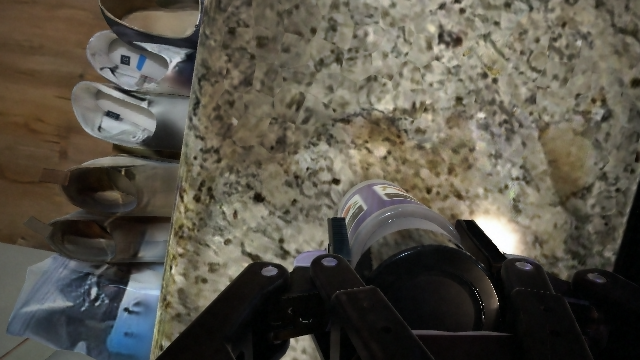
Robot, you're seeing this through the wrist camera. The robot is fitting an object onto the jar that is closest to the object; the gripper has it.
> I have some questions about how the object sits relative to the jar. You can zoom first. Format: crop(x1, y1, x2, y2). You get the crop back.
crop(250, 100, 510, 360)
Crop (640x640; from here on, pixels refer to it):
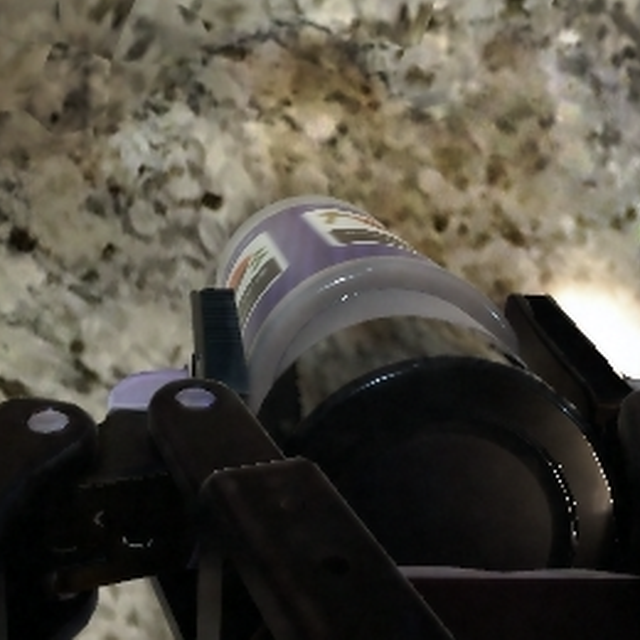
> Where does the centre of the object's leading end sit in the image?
(401, 468)
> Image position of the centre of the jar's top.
(420, 450)
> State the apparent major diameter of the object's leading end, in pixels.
313
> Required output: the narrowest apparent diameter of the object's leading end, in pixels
297
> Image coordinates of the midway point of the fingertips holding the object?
(362, 339)
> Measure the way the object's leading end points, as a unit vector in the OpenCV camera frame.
[-0.01, -0.11, 0.99]
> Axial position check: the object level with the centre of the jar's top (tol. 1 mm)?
yes
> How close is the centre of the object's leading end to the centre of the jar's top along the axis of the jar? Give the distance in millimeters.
0.4 mm
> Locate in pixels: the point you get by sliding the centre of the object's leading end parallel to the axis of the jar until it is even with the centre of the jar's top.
(400, 467)
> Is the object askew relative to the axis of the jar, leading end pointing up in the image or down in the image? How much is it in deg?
1 degree down
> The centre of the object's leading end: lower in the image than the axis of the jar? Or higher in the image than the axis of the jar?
lower
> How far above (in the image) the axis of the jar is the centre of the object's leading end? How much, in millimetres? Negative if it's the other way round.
-2.5
